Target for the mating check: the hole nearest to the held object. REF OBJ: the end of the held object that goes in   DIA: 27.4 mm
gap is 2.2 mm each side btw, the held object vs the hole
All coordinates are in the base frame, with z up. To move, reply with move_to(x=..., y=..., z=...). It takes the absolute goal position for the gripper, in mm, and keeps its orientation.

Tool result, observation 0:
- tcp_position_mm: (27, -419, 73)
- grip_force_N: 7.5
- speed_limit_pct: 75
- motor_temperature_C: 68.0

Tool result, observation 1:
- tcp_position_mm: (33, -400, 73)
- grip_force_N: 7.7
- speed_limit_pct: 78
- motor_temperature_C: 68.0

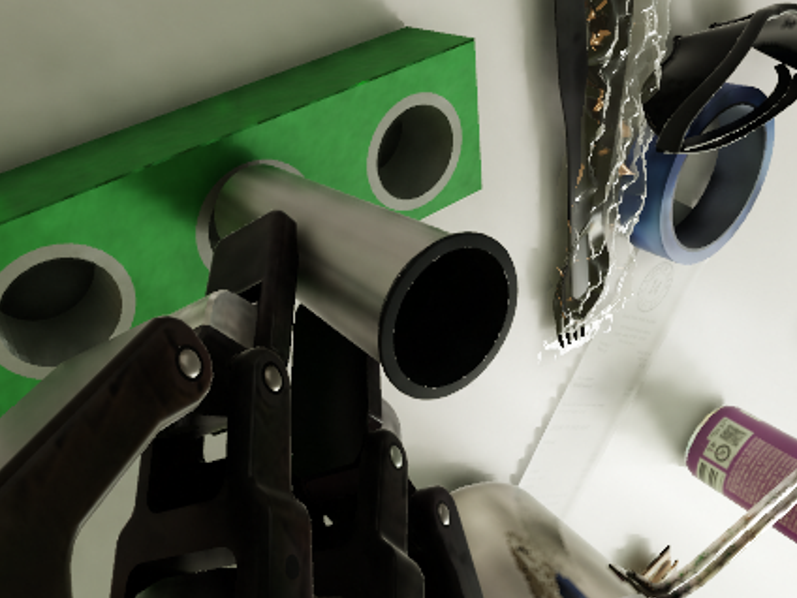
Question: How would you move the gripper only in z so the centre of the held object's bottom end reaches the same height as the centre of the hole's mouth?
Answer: move_to(x=33, y=-400, z=68)
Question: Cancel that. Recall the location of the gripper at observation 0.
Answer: (27, -419, 73)
